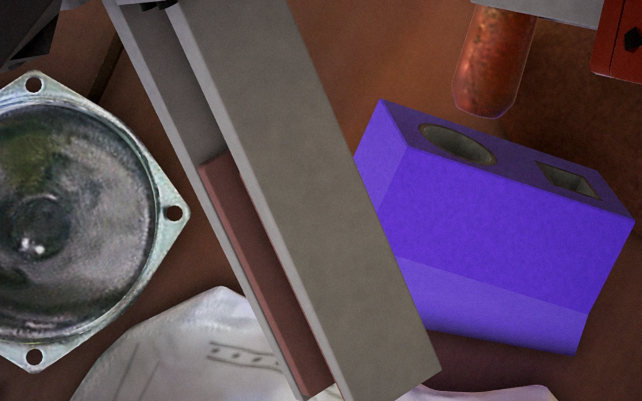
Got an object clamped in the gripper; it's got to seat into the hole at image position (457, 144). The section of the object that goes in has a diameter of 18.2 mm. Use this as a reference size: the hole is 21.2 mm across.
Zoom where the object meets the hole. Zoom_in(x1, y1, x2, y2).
zoom_in(350, 20, 640, 310)
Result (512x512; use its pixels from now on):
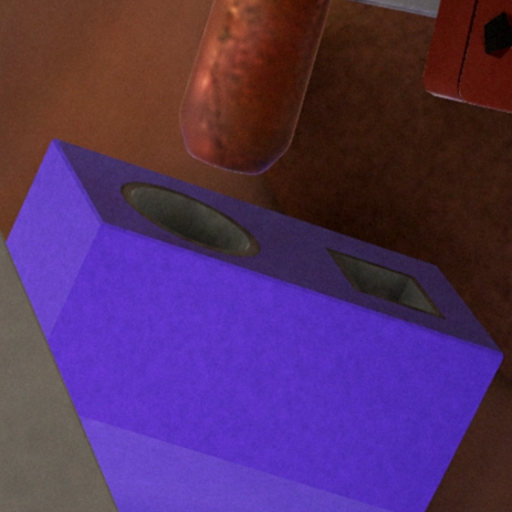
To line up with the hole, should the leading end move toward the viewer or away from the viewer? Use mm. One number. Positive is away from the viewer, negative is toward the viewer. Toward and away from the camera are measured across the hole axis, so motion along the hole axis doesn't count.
19.0
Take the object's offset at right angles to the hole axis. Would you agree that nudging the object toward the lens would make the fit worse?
Yes
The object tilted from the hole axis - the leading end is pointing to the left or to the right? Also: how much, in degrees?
8° right
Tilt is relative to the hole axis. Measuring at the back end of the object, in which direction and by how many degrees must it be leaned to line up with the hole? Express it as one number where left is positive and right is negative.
-8°
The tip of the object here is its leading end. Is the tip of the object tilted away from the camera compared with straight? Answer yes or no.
no
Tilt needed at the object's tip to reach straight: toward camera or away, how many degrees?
Away, 9°
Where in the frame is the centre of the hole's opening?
(190, 218)
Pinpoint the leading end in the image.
(223, 165)
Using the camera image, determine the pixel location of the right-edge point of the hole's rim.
(249, 246)
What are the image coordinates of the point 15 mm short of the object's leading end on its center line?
(251, 74)
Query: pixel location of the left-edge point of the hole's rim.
(131, 191)
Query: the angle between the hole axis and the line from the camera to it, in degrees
74
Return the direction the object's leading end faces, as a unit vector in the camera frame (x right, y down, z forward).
[-0.28, 0.94, 0.18]
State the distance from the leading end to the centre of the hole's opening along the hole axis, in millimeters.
15.6
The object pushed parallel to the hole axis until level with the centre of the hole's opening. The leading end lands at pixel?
(182, 251)
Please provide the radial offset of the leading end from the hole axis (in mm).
19.0
